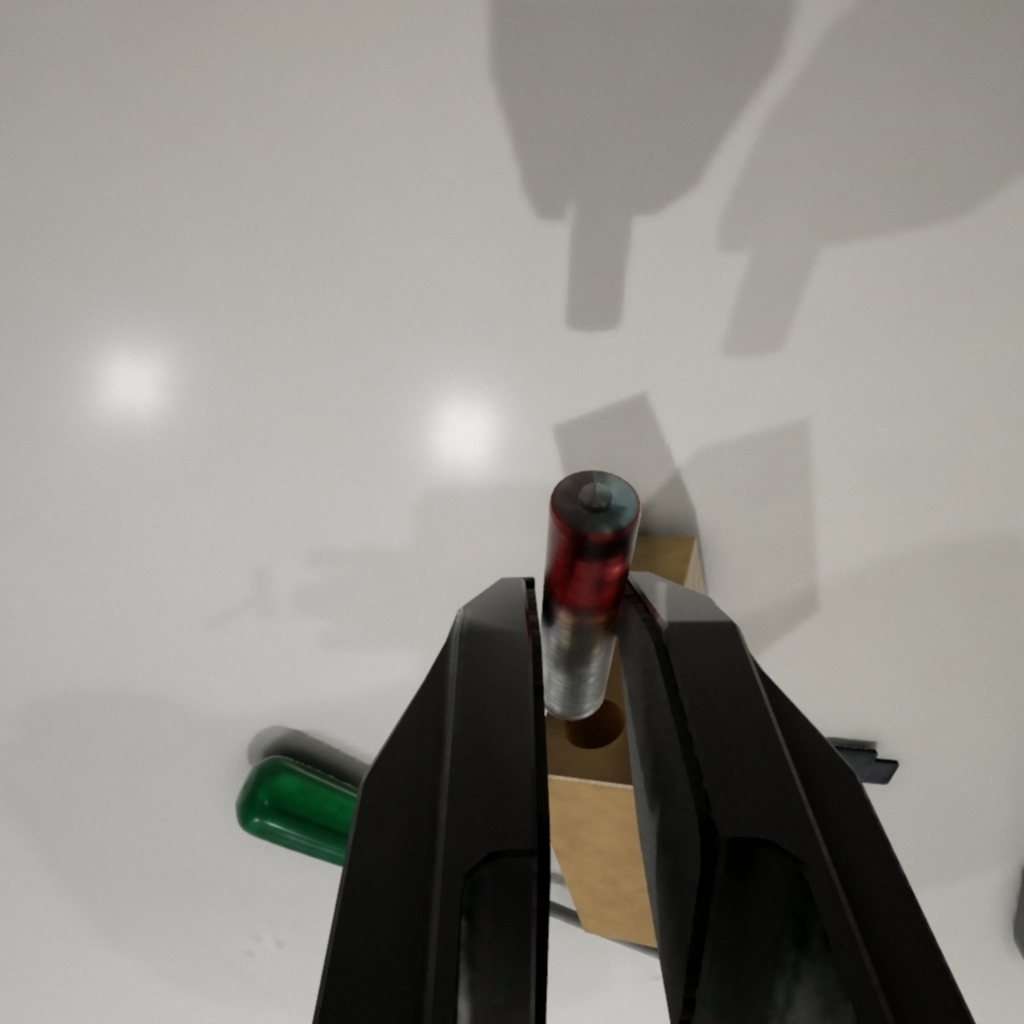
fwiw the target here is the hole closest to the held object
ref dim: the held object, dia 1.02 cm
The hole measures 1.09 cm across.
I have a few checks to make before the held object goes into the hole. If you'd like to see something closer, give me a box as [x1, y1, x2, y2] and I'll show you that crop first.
[320, 400, 810, 890]
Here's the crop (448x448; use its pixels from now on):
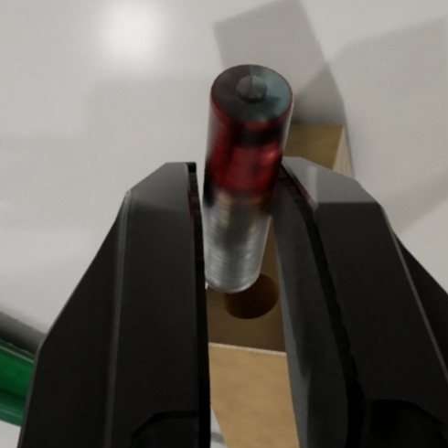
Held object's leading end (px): (228, 266)
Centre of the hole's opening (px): (250, 295)
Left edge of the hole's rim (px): (222, 303)
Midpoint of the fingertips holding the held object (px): (235, 179)
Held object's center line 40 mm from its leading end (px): (249, 109)
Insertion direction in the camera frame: [0.25, 0.80, 0.54]
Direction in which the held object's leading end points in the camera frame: [-0.01, 0.66, 0.75]

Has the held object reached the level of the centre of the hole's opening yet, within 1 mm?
No
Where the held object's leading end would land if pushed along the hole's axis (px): (249, 334)
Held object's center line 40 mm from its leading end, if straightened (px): (167, 66)

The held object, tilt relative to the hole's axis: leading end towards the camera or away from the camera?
Away

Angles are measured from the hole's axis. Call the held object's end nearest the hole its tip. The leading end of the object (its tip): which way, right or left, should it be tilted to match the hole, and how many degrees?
Right, 12.0°

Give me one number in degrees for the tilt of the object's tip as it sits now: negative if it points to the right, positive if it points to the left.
+12.0°

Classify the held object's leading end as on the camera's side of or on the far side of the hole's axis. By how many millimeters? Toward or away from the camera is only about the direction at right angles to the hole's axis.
Camera's side, 8 mm

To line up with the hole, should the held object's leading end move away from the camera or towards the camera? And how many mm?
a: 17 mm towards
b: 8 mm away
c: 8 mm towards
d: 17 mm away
b
